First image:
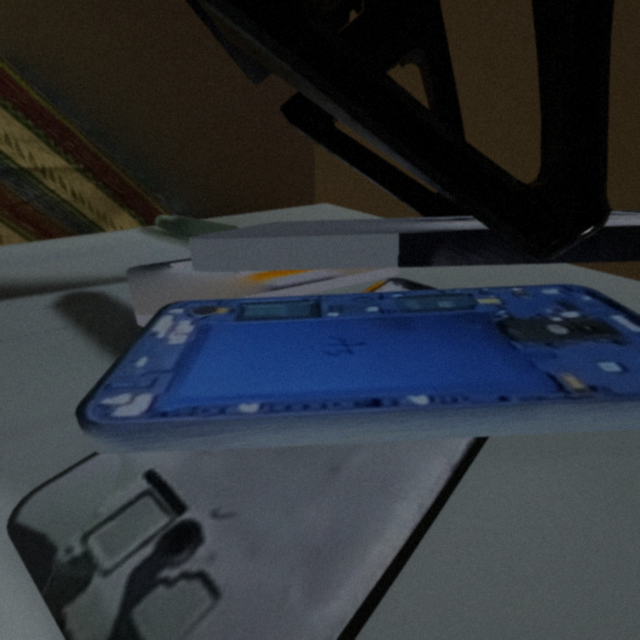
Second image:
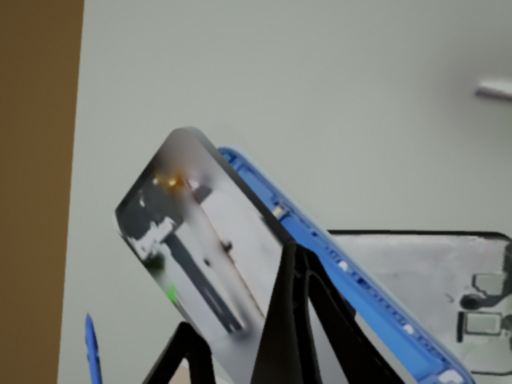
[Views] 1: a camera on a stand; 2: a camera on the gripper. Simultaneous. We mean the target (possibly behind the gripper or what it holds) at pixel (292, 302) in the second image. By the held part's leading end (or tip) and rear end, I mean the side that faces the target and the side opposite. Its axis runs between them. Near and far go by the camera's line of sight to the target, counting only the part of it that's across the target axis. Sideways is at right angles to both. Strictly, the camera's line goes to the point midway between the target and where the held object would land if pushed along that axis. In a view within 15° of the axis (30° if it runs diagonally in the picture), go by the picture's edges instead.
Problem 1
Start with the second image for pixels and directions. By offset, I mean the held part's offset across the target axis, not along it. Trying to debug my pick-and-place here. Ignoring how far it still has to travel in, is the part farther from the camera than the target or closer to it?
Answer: Closer
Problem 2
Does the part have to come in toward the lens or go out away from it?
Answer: out
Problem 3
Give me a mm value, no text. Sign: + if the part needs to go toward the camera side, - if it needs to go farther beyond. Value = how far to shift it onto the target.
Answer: -8
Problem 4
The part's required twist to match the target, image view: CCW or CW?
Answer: CCW
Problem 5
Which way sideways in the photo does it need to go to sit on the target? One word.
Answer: right
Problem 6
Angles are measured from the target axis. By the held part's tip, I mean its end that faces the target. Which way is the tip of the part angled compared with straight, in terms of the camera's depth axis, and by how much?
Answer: Toward the camera, 9°
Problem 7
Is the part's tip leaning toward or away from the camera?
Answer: It's leaning toward the camera.
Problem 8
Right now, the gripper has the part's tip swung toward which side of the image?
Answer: Right
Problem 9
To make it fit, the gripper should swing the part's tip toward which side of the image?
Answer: Left
